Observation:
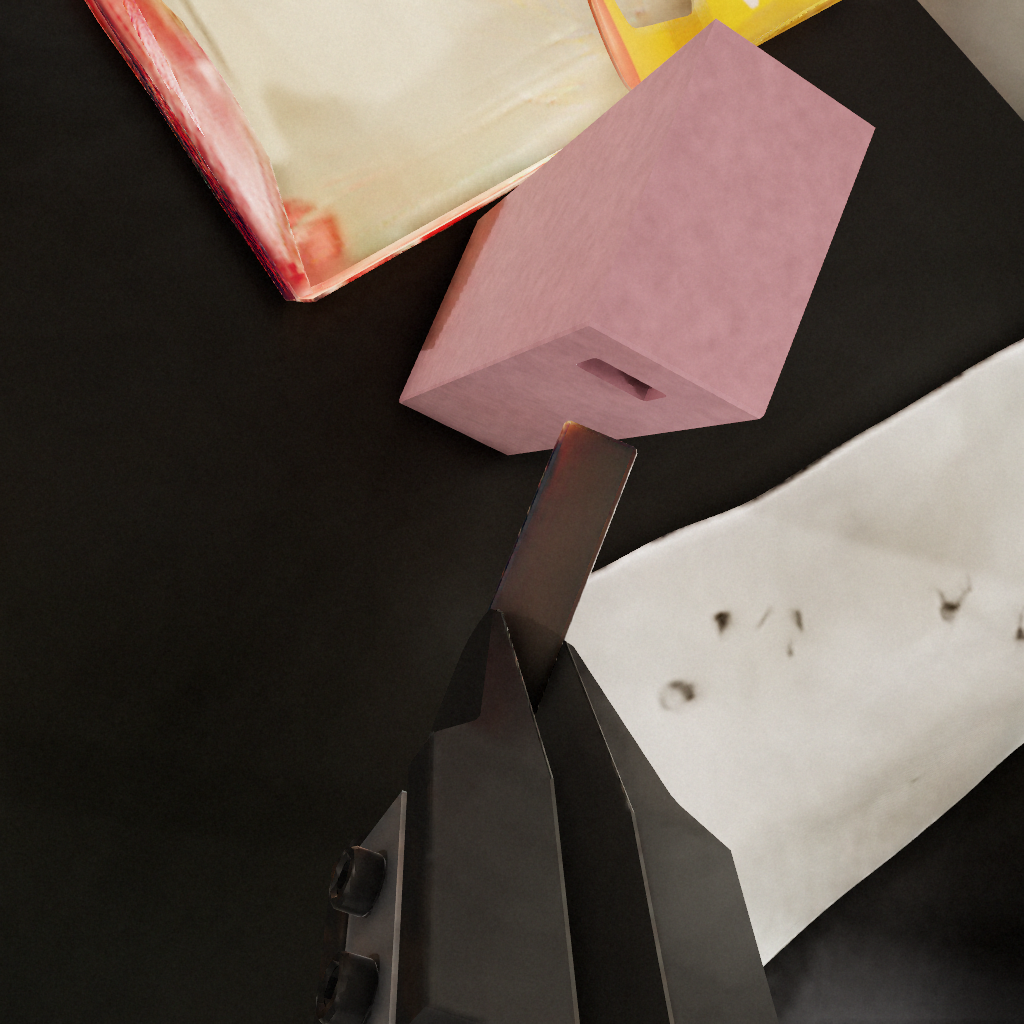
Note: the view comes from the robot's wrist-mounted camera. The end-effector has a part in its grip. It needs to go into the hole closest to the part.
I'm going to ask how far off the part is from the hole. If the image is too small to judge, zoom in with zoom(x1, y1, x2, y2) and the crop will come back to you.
zoom(430, 270, 870, 710)
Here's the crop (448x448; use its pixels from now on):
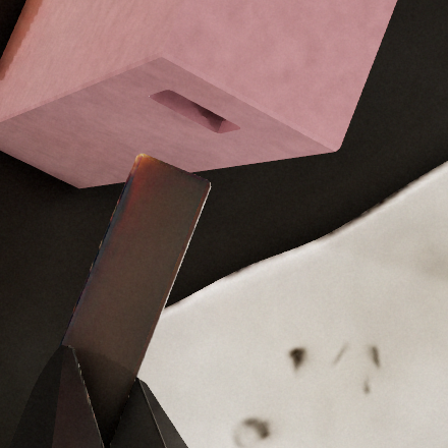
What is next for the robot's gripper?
Tilt the part's back end 7 degrees away from the viewer, pivoting on its leading end. Turn it 19 degrees clockwise, as seen from its back end. Shift the part 3.2 mm toward the viewer. Then push it straight in.
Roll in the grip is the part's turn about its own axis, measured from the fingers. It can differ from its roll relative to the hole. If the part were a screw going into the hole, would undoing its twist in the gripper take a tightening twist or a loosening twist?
It would take a tightening twist of 19 degrees.
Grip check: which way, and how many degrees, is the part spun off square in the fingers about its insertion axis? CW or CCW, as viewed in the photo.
CCW 19°
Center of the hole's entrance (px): [194, 112]
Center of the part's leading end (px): [172, 172]
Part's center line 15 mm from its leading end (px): [130, 277]
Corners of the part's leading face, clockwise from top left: [139, 149], [214, 180], [204, 193], [132, 164]
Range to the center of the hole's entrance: 13.7 cm
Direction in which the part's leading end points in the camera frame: [0.37, -0.90, 0.25]
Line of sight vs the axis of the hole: 74 degrees
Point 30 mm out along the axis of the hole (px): [104, 331]
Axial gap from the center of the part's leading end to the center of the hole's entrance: 7.5 mm
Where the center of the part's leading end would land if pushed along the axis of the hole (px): [194, 119]
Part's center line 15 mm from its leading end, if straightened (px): [128, 279]
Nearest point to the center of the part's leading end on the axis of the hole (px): [172, 165]
